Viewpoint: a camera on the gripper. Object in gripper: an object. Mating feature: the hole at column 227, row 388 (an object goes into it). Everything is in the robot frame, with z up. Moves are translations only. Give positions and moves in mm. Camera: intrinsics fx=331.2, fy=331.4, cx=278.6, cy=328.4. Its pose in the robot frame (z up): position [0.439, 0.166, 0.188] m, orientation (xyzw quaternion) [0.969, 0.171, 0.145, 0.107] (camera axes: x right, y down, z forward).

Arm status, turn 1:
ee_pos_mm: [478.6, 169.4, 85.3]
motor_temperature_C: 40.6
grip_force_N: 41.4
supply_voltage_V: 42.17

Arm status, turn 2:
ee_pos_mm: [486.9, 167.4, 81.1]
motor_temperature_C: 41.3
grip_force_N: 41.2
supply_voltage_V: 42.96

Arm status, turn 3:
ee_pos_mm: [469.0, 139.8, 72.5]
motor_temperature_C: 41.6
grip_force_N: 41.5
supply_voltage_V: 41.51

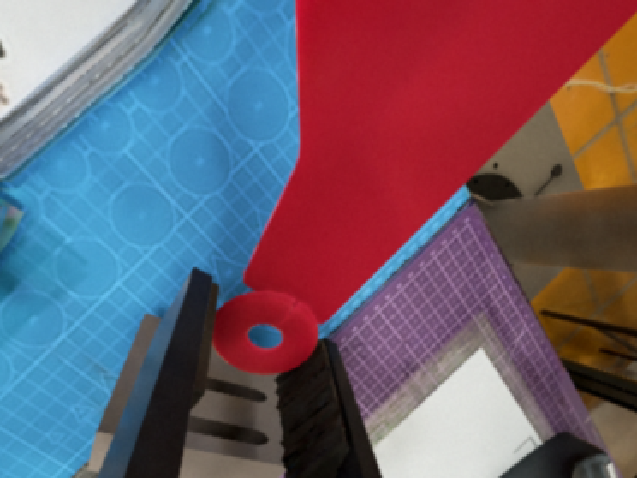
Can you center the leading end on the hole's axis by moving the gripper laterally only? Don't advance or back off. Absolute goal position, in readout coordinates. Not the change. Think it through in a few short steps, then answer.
Now at [469.0, 139.8, 72.5]
Move by [2.0, 6.3, -12.2]
x: 469.0 + 2.0 = 471.0
y: 139.8 + 6.3 = 146.1
z: 72.5 - 12.2 = 60.3
So: [471.0, 146.1, 60.3]

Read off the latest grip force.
41.5 N
